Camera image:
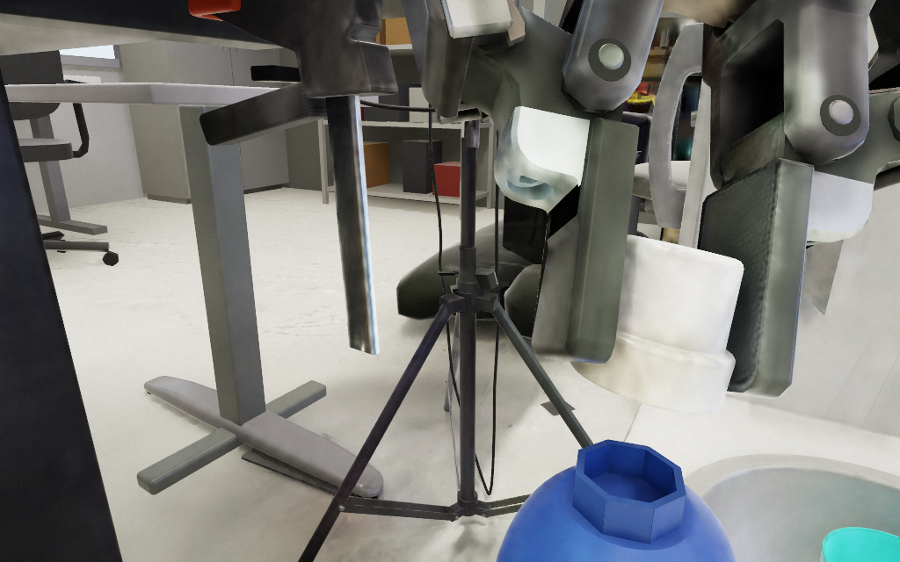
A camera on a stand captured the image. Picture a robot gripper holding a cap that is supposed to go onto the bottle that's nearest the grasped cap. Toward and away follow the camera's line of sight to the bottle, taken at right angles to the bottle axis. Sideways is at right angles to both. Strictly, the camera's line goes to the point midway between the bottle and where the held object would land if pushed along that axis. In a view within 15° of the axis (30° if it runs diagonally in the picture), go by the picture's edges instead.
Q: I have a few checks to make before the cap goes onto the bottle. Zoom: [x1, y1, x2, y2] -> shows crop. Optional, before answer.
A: [460, 142, 880, 562]
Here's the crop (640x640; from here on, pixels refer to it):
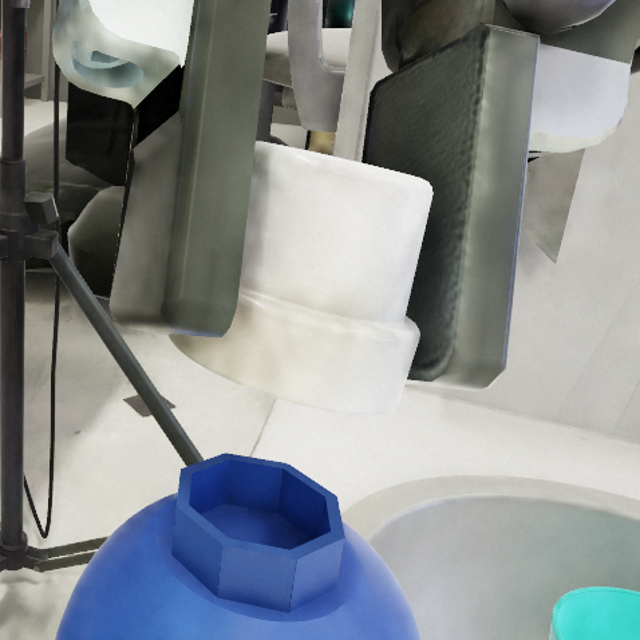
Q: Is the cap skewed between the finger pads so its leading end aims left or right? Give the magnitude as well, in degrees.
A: 1° left
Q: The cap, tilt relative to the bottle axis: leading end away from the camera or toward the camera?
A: toward
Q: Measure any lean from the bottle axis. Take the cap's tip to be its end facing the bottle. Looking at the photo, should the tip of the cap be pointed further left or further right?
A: It should be pointed further right.
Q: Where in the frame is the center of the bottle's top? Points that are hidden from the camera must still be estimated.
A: [257, 500]
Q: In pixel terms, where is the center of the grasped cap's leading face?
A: [276, 366]
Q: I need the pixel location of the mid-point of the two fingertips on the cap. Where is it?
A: [288, 349]
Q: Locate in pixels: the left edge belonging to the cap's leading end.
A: [167, 332]
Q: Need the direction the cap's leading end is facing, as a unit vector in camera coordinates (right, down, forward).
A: [-0.21, 0.96, 0.17]
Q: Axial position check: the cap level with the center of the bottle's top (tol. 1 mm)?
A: no
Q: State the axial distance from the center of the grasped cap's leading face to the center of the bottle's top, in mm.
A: 17.8
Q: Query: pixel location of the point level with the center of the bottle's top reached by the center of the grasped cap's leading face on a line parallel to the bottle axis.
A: [258, 501]
